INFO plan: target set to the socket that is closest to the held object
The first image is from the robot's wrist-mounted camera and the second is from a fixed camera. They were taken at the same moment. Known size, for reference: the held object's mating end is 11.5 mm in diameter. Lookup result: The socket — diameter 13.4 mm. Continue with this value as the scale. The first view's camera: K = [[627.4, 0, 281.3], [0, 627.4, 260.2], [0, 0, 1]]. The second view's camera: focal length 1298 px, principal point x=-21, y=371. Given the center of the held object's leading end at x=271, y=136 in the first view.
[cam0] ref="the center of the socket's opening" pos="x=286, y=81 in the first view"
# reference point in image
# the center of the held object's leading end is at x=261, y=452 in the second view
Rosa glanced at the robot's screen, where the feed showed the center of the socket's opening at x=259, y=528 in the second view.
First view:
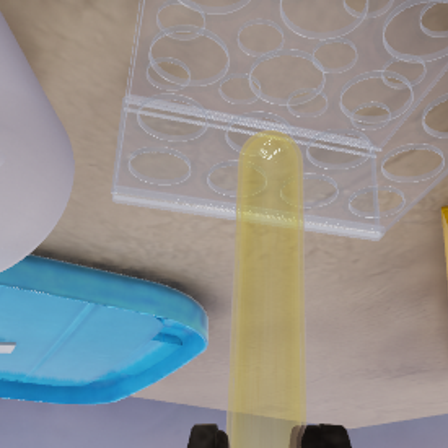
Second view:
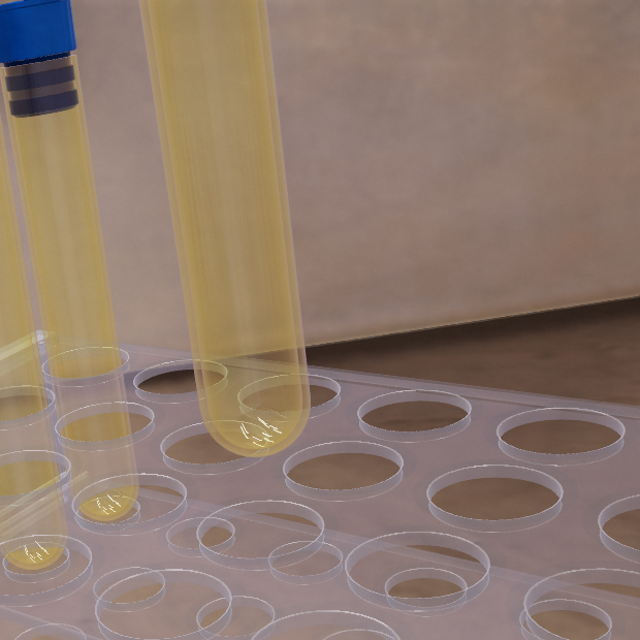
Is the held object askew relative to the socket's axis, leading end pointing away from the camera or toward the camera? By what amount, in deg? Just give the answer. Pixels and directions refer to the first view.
away, 1°

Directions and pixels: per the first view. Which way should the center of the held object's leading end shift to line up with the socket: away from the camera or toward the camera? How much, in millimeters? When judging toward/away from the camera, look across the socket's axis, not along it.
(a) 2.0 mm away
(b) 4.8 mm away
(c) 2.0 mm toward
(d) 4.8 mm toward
c

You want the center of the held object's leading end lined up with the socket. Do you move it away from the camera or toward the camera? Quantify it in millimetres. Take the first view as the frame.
toward, 2.0 mm
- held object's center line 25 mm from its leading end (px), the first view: x=269, y=262
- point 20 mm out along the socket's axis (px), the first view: x=287, y=175
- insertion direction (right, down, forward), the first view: [0.00, -0.92, 0.40]
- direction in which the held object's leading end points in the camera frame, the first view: [0.01, -0.91, 0.42]
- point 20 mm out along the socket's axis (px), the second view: x=240, y=361
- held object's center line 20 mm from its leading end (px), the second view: x=237, y=273
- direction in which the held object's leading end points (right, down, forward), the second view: [0.19, 0.93, 0.32]
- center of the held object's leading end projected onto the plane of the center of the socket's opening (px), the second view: x=270, y=541
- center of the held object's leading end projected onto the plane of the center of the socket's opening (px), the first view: x=271, y=88

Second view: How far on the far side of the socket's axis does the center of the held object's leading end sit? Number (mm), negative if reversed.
-3.4

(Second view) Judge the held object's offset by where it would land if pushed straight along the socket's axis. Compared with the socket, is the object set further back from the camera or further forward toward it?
Further forward
